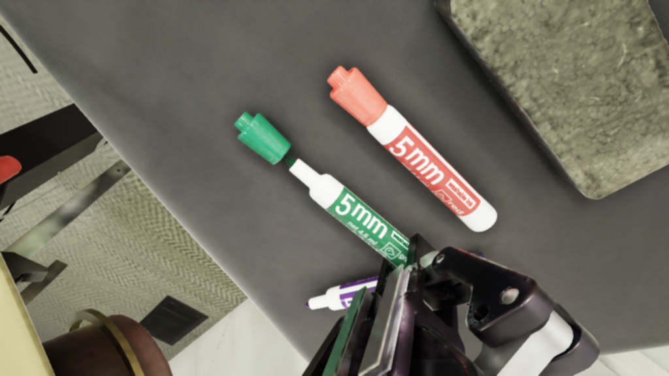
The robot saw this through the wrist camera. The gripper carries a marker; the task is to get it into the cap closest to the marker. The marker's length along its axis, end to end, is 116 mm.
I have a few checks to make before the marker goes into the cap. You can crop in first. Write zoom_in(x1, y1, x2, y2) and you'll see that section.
zoom_in(250, 120, 350, 220)
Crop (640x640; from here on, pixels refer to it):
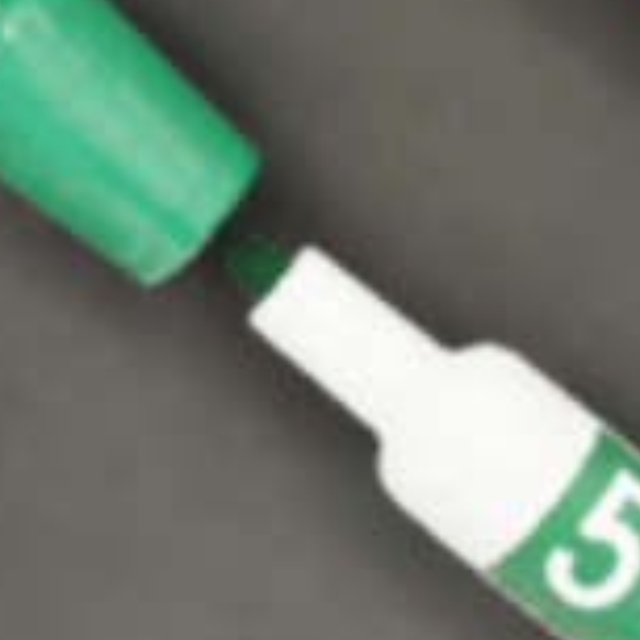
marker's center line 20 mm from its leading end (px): [408, 389]
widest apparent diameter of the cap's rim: 153 px
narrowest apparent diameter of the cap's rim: 25 px
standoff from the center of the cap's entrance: 2.6 mm
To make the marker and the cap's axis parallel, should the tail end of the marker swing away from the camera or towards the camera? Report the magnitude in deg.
9 deg away
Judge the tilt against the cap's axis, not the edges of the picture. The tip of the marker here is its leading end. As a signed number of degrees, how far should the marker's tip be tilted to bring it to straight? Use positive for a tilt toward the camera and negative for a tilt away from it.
+9°
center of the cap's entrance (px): [204, 221]
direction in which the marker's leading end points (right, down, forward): [-0.76, -0.63, -0.19]
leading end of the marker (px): [232, 245]
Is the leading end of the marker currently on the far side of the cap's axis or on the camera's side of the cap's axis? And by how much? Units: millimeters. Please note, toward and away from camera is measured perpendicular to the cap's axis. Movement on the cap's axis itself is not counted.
Can't tell exactly from this view: somewhere between 7.0 mm to the camera's side and 3.0 mm to the far side. A closer look or another angle would help.
